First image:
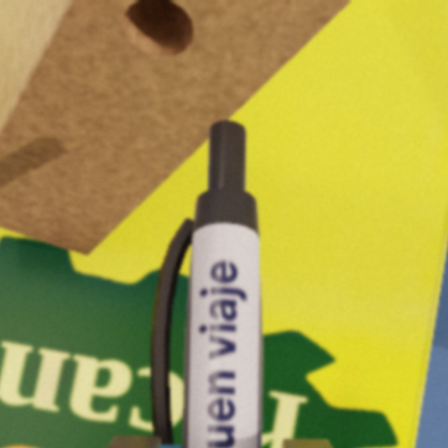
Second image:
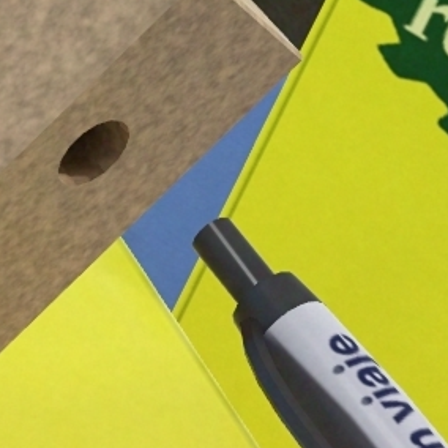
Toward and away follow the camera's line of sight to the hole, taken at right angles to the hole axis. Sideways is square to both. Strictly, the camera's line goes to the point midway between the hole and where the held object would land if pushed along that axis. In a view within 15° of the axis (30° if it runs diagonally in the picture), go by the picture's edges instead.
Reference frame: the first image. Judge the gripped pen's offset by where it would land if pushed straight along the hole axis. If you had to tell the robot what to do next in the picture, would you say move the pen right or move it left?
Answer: I'd say move it left.

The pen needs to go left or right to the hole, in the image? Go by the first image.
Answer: Left

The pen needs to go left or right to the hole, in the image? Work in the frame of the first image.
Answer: Left

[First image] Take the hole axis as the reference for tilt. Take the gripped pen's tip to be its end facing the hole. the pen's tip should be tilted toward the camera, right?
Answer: no

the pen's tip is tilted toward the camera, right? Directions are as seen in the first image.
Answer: yes

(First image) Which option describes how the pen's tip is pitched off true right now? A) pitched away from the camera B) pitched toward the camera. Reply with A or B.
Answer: B

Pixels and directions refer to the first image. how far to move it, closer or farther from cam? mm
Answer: closer, 2.4 mm

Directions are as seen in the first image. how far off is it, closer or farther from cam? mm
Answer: farther, 2.4 mm

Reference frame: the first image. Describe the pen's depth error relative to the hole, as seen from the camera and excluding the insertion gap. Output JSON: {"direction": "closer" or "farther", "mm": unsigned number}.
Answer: {"direction": "farther", "mm": 2.4}
